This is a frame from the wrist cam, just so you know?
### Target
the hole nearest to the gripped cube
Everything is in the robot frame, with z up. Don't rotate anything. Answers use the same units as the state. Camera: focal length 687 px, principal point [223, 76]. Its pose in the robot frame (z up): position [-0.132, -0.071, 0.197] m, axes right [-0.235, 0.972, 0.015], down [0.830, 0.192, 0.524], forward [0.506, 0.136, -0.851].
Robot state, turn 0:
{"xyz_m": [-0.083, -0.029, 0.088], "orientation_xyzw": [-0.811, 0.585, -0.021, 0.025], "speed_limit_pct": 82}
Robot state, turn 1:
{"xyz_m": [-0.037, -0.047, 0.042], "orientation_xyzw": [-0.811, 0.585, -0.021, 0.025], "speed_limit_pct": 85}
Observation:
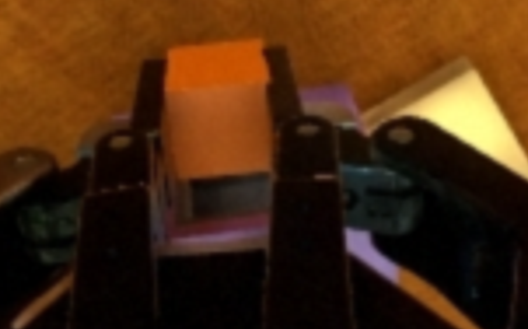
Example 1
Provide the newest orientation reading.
[-0.811, 0.585, -0.021, 0.025]

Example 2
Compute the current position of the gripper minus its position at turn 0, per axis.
[0.046, -0.018, -0.046]

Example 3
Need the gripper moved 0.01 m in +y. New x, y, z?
[-0.037, -0.037, 0.042]
